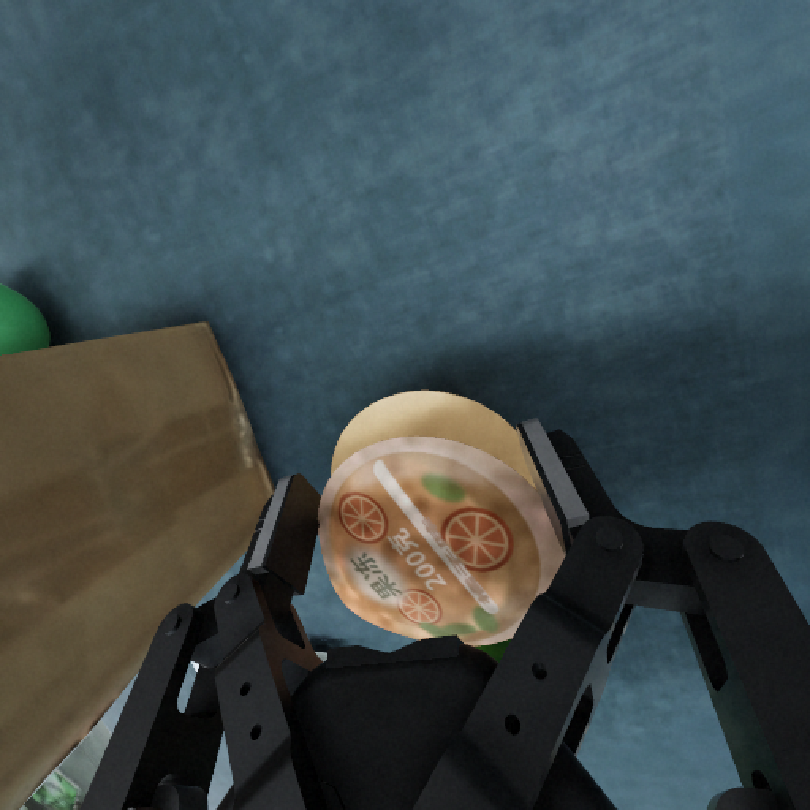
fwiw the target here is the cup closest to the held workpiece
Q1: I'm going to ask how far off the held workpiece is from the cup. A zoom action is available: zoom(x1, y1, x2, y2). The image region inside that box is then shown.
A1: zoom(190, 320, 680, 810)
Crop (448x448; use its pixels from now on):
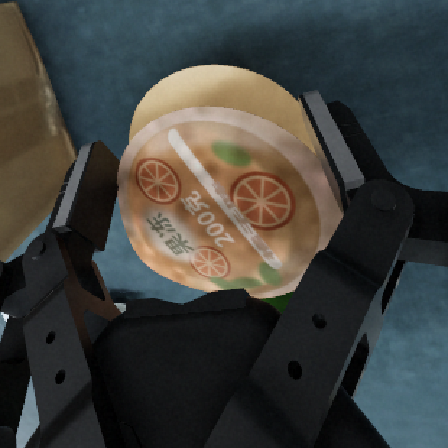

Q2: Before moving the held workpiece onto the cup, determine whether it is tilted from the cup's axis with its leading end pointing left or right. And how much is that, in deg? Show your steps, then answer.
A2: Leading end at (214, 214)
10 mm back along its center line: (209, 233)
If it were straight, that would be at (209, 233)
The difference has a component of 0.7 px left
At about 2.7 px/mm, that's 0.7 / 2.7 = 0.3 mm
Its tail end leans asin(0.3 / 10) = 2° that way, so its leading end points right
Answer: 2° right

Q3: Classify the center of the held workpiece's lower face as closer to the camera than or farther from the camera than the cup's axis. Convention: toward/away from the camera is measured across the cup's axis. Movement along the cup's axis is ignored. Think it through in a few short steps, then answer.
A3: Leading end at (214, 214), cup at (215, 162)
Gap along the axis ≈ 24.7 mm
Pushed straight on, it lands at (224, 177)
Its miss has a component of 11.3 px farther from the camera
Scale that way ≈ 1.76 px/mm
Offset = 11.3 / 1.76 = 6.4 mm
Answer: Farther

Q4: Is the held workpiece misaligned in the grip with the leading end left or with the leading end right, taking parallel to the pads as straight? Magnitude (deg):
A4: Hard to tell from this view: probably between 19° left and 31° right. I'd look again from closer, or from another side.
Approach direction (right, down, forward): [0.24, -0.32, 0.92]
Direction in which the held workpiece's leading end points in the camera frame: [0.27, -0.31, 0.91]
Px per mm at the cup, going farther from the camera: 1.8
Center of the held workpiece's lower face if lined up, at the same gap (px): (203, 197)
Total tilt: 2°
